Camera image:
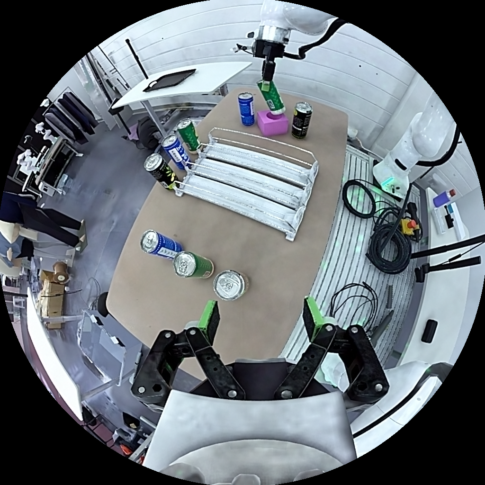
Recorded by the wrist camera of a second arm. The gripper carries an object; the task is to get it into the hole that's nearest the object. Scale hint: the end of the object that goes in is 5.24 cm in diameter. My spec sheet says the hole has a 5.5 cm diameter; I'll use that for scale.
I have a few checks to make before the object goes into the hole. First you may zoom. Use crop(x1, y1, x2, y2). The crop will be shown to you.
crop(230, 50, 330, 150)
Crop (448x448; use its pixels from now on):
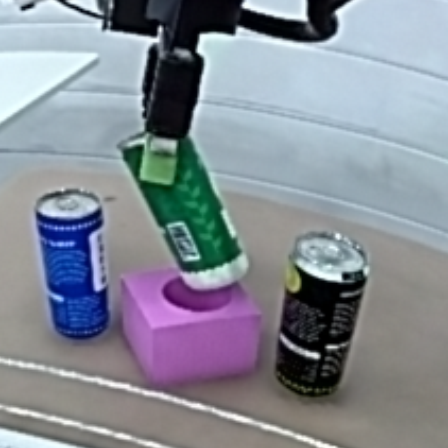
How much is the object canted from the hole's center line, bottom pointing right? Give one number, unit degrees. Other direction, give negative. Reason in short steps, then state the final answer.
Bottom at [218, 277]
50 mm back along its center line: [194, 224]
If it were straight, that would be at [221, 226]
The difference has a component of 26.9 px left
At about 1.36 px/mm, that's 26.9 / 1.36 = 19.8 mm
Its top leans asin(19.8 / 50) = 23° that way, so its bottom points right
Answer: +23
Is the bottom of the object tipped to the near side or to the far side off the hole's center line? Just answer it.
Near side
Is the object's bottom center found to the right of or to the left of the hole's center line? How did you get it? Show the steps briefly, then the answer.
Bottom at [218, 277], hole at [197, 292]
Gap along the axis ≈ 12.0 mm
Pushed straight in, it lands at [218, 289]
Its miss has a component of 20.7 px right
Scale that way ≈ 1.28 px/mm
Offset = 20.7 / 1.28 = 16.2 mm
Answer: Right
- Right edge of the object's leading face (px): [247, 270]
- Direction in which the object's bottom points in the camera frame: [0.46, 0.41, 0.79]
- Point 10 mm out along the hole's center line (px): [197, 283]
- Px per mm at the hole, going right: 1.3
